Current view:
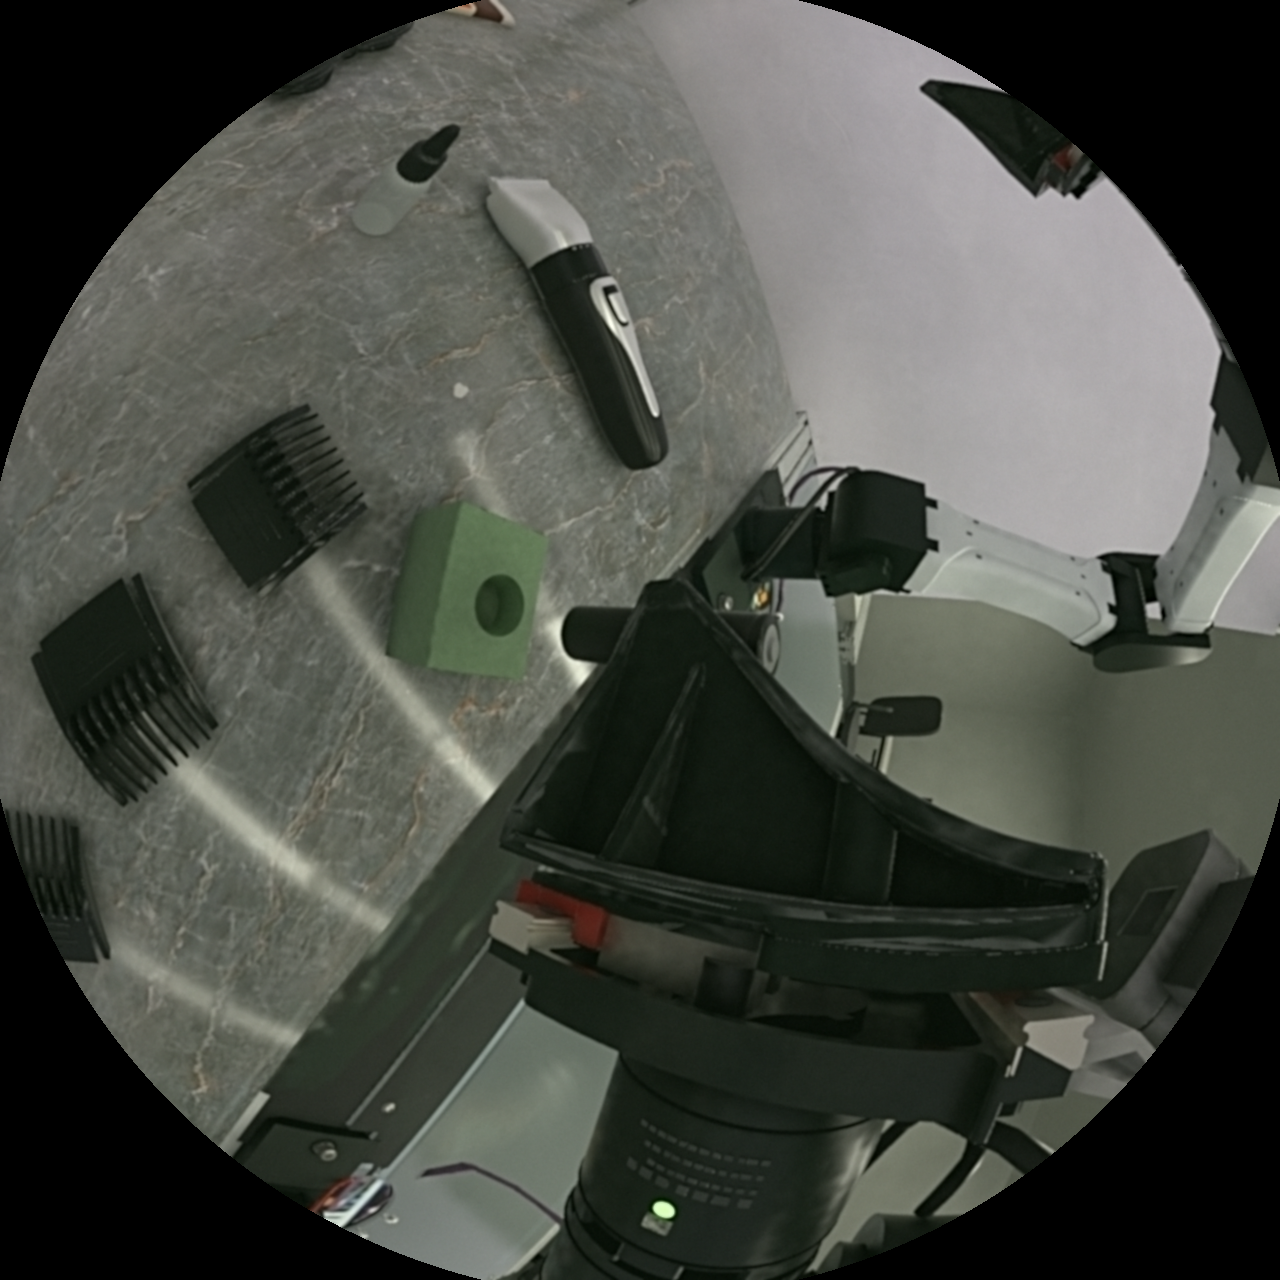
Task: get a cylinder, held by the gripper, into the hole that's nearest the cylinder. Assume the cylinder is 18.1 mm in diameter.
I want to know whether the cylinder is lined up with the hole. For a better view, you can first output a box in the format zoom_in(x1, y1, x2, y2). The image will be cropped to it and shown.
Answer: zoom_in(370, 480, 600, 710)
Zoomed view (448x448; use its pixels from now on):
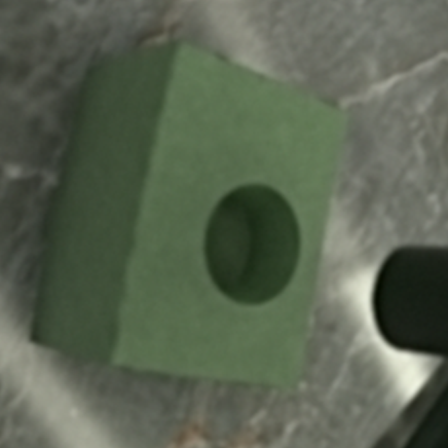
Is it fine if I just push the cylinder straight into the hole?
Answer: Not yet. Shift the cylinder 0.71 cm toward the top of the picture and 1.66 cm nearer to the camera. Then slide it straight in.
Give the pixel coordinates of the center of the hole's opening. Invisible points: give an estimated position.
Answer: (254, 244)
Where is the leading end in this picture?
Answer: (405, 298)
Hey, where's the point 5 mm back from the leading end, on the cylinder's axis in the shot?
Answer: (427, 300)
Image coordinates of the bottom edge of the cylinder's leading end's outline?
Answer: (401, 352)
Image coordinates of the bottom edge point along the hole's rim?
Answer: (249, 306)
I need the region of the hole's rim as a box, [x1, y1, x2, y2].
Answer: [203, 183, 300, 305]
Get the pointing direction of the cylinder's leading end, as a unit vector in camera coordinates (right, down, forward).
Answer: [-0.82, -0.07, 0.56]
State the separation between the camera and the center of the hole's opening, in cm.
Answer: 15.3 cm
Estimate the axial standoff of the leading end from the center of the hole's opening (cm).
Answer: 2.09 cm
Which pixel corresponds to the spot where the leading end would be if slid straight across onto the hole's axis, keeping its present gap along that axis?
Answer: (334, 248)
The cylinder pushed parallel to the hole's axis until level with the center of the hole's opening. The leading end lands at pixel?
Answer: (323, 289)
